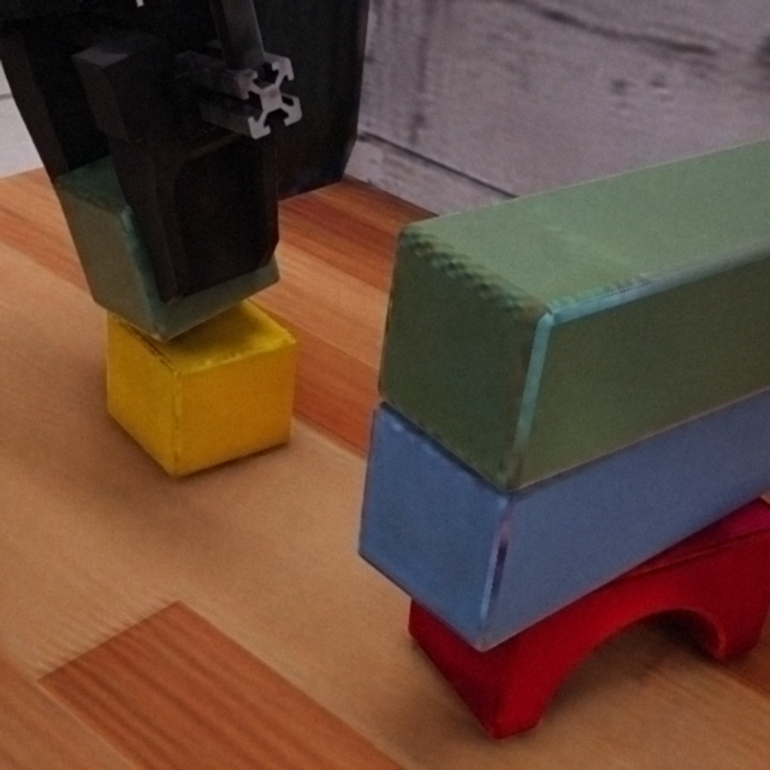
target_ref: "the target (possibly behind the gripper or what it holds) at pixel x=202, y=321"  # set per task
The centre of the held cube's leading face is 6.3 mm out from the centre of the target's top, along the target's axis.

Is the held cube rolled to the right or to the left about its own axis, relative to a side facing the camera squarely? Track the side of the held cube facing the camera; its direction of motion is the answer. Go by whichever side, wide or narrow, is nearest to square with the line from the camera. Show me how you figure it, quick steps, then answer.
Across its bottom, its midline runs from (126, 325) to (246, 264)
Square to the camera, that would run from (117, 313) to (257, 274)
So it's rolled about 25° to the right
Answer: right
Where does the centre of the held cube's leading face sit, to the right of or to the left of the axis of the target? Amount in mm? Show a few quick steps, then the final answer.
Bottom at (187, 294), target at (202, 321)
Gap along the axis ≈ 6.3 mm
Pushed straight on, it lands at (187, 320)
Its miss has a component of 15.1 px to the left
Scale that way ≈ 4.88 px/mm
Offset = 15.1 / 4.88 = 3.1 mm
Answer: 3.1 mm left
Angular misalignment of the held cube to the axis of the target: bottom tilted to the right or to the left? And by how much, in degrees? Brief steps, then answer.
Bottom at (187, 294)
10 mm back along its center line: (175, 250)
If it were straight, that would be at (189, 250)
The difference has a component of 13.8 px to the left
At about 5.04 px/mm, that's 13.8 / 5.04 = 2.7 mm
Its rear end leans asin(2.7 / 10) = 16° that way, so its bottom points to the right
Answer: 16° right
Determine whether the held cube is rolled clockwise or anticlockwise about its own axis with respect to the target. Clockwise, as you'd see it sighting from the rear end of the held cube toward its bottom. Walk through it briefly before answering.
Across its bottom, its midline runs from (126, 325) to (246, 264)
Matched to the target, that would run from (125, 324) to (247, 264)
So it's rolled about 2° anticlockwise
Answer: anticlockwise
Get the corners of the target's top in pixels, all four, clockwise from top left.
(103, 306), (224, 276), (301, 337), (176, 372)
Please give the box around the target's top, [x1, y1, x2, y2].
[103, 276, 301, 372]
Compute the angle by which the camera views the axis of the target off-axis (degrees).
61
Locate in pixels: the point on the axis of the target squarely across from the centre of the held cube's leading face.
(203, 294)
